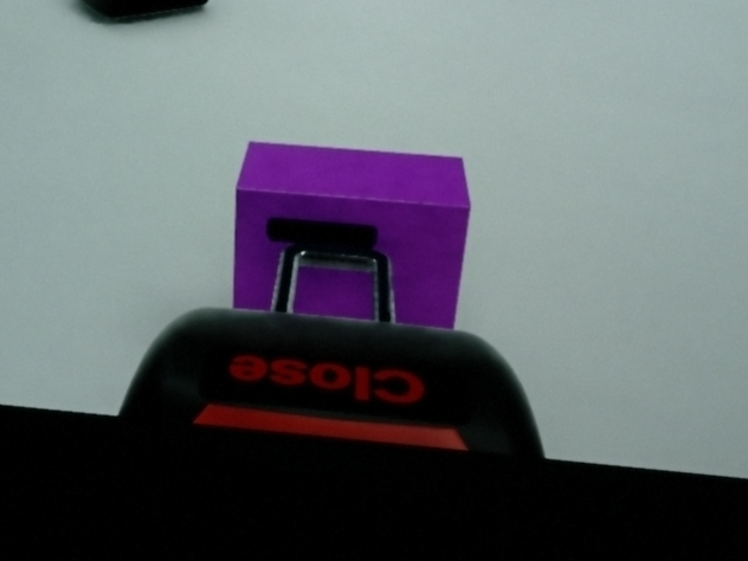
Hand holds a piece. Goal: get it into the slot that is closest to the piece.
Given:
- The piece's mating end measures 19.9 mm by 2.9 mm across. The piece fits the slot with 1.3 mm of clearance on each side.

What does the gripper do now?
Tilt the piece's tail end 4° further from the camera, pivoting on its leading end. Move the piece 3.1 mm to the left and 6.8 mm further from the camera. Then push it straight in.

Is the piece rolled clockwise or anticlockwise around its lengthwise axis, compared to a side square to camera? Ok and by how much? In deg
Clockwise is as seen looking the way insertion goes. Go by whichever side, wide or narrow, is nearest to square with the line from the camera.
clockwise, 1°
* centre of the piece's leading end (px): (336, 251)
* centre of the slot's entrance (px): (321, 233)
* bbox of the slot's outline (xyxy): [266, 217, 378, 249]
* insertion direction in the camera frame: [0.11, -0.42, 0.90]
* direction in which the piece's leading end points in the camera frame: [0.10, -0.35, 0.93]
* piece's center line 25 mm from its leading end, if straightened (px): (330, 330)
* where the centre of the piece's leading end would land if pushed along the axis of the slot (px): (339, 205)
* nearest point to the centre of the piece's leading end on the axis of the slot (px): (316, 281)
